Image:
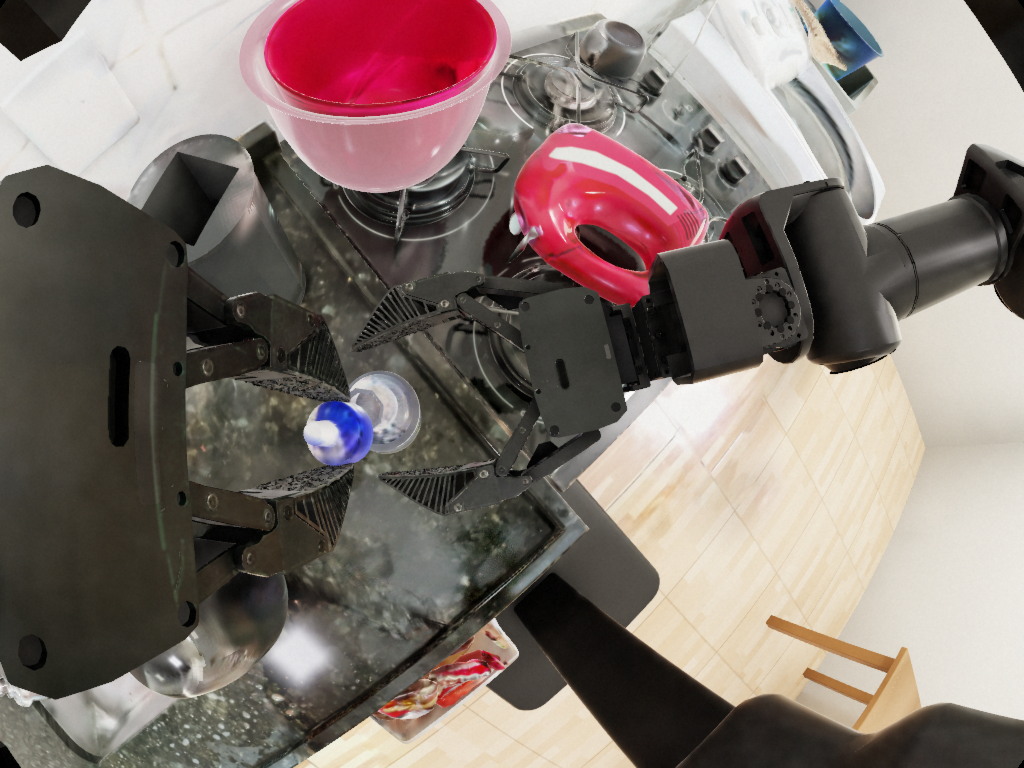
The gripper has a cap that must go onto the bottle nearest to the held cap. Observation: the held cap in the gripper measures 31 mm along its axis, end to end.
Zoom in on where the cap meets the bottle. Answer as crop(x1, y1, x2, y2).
crop(270, 370, 410, 510)
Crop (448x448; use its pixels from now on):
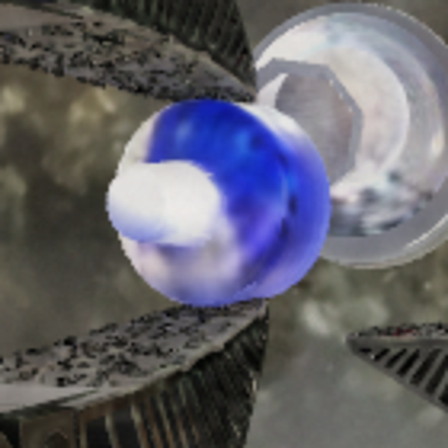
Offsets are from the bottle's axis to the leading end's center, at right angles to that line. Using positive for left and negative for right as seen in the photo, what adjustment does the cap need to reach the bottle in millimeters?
-5.0 mm
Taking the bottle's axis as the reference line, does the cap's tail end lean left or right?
left
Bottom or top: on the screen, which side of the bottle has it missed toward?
bottom
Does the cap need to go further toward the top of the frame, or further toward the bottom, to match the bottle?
Further toward the top
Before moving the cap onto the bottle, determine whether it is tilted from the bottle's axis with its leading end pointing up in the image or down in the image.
up
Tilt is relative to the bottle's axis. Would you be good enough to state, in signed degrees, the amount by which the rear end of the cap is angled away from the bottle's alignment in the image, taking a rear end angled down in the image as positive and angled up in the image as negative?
+2°
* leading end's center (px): (245, 201)
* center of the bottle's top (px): (291, 129)
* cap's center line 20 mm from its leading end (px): (177, 202)
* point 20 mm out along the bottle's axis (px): (280, 121)
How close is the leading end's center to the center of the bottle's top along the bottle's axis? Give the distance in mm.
Can't tell exactly when looking along the axis: about 16 to 41 mm. A look from the side would settle it.
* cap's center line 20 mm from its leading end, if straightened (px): (227, 200)
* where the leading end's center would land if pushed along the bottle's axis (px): (260, 202)
